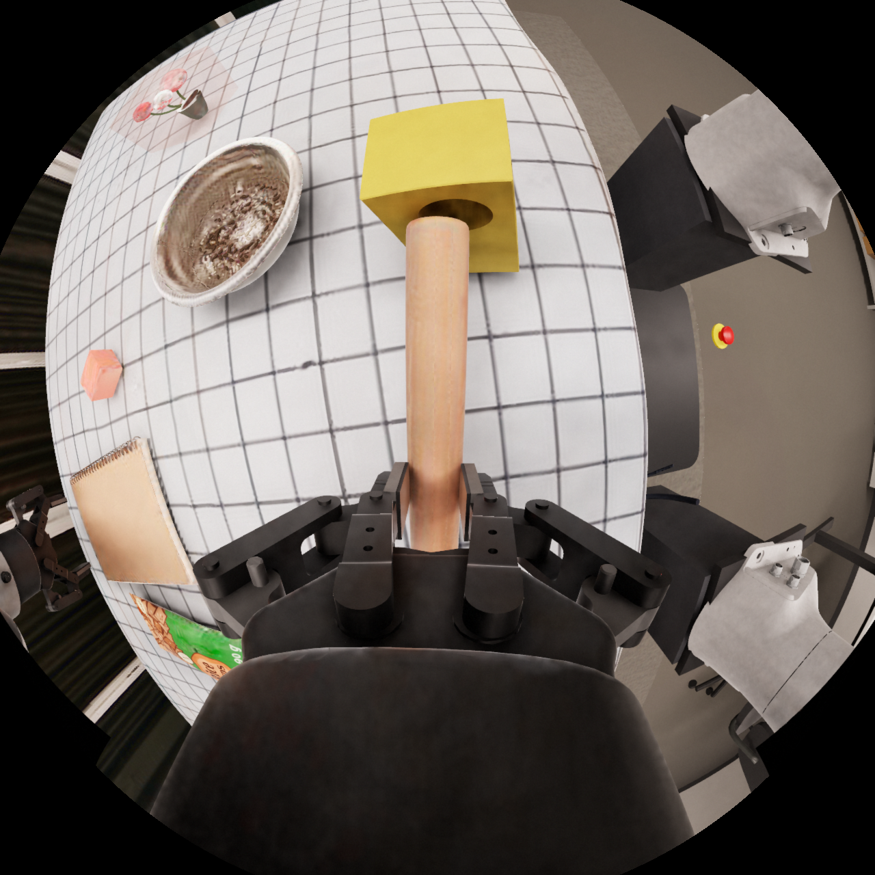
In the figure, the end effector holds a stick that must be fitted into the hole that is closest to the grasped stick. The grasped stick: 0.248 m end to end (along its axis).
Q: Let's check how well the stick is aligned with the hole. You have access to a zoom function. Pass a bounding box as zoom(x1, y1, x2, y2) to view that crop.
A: zoom(280, 120, 600, 440)
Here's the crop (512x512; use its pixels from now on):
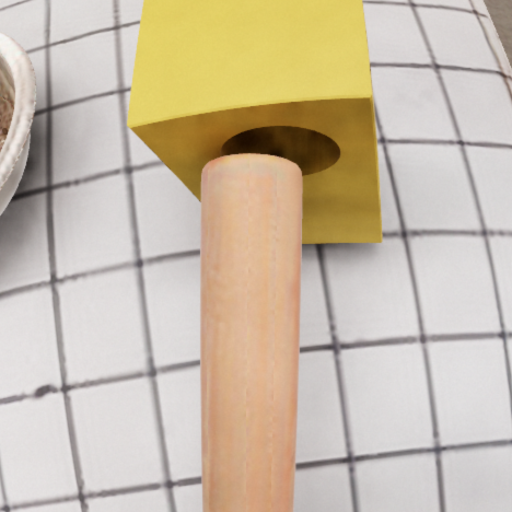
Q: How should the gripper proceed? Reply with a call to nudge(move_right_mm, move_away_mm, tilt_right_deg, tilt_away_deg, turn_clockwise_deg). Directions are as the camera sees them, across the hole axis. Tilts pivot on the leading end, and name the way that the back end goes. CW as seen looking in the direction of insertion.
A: nudge(7.8, 0.7, 0, -12, 0)
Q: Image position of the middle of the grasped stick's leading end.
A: [251, 163]
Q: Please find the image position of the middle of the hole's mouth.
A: [280, 153]
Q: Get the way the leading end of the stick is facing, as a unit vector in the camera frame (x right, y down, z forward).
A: [0.01, -0.93, -0.36]
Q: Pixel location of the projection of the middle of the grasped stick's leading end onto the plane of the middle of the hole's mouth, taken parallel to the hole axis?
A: [251, 152]
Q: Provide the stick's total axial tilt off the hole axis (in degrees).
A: 12
